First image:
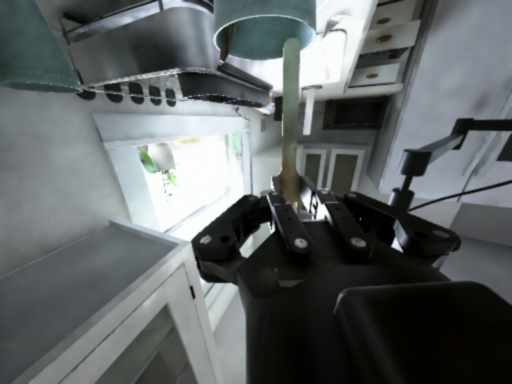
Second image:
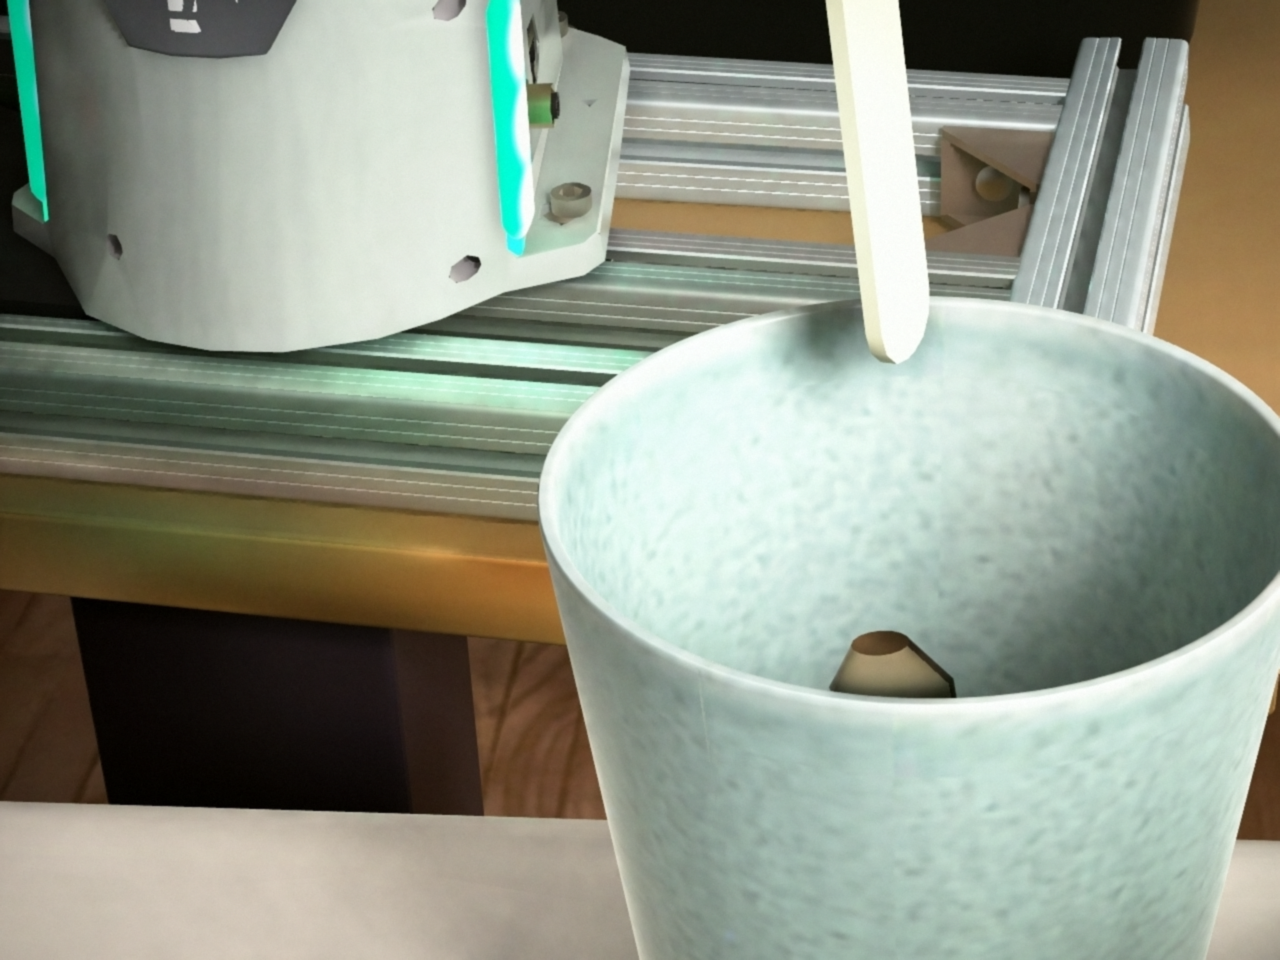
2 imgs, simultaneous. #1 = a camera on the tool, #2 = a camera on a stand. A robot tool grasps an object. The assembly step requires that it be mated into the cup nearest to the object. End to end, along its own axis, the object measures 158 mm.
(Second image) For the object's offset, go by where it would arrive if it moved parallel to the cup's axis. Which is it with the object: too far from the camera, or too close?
Too far from the camera, 26.1 mm.
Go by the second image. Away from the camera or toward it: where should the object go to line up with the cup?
Toward it
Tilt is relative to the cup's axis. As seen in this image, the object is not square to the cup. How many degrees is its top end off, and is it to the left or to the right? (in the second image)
6 degrees, to the left
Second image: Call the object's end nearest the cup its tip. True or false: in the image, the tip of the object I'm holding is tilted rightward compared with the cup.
True
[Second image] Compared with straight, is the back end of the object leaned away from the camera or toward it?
Away from the camera
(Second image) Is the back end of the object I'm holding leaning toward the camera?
No.
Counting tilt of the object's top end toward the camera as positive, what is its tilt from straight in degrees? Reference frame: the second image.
-3°
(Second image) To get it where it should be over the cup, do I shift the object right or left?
right
